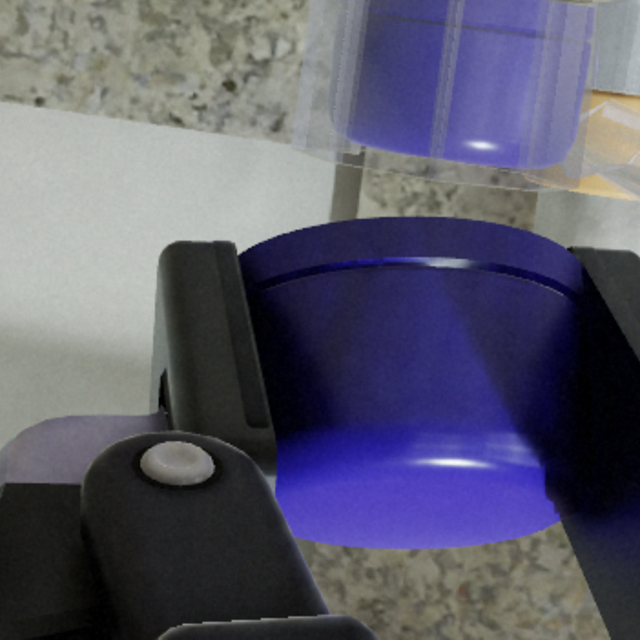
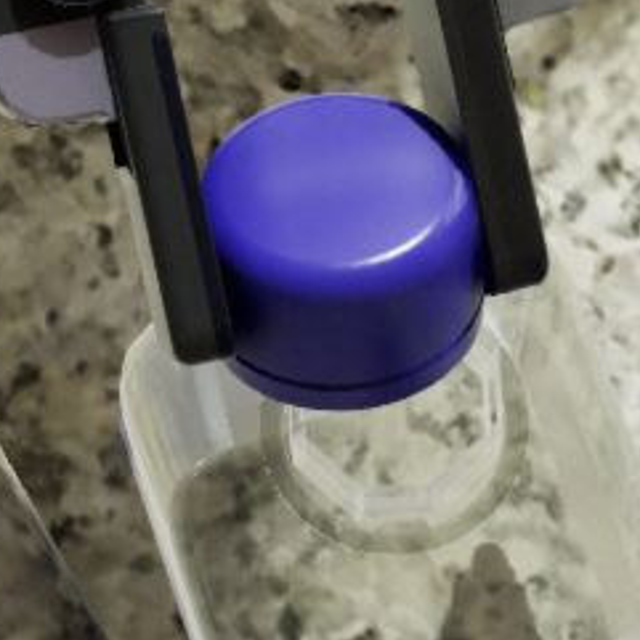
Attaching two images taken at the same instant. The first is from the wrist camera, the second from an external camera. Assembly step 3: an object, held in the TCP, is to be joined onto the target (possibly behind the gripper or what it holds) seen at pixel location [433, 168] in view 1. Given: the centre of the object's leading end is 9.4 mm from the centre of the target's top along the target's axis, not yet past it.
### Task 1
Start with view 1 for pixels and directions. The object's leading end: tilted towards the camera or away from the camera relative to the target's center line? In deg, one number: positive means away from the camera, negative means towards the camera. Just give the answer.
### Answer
28.1

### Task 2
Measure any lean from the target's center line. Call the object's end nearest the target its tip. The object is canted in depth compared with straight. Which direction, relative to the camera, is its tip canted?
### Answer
Away from the camera

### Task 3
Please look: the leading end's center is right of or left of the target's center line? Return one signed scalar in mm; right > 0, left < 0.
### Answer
-2

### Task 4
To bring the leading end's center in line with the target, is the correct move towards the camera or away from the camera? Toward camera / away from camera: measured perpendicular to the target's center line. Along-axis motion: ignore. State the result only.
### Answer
away
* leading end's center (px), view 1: x=399, y=282
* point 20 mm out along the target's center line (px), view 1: x=403, y=387
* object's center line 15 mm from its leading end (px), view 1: x=406, y=455
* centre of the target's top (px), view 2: x=394, y=391
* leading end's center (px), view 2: x=345, y=305
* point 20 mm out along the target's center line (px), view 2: x=394, y=354
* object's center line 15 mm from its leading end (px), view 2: x=336, y=211
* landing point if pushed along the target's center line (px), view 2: x=346, y=324
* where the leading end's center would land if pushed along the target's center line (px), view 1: x=414, y=174

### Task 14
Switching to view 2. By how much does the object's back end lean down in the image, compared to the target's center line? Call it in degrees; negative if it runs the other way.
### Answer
-29.4

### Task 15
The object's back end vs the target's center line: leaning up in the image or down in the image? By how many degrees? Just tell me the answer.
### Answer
29.4 deg up

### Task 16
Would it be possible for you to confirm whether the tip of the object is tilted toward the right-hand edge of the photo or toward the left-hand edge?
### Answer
It is tilted toward the right-hand edge.

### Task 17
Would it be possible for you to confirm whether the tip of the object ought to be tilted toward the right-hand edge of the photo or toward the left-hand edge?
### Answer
It ought to be tilted toward the left-hand edge.
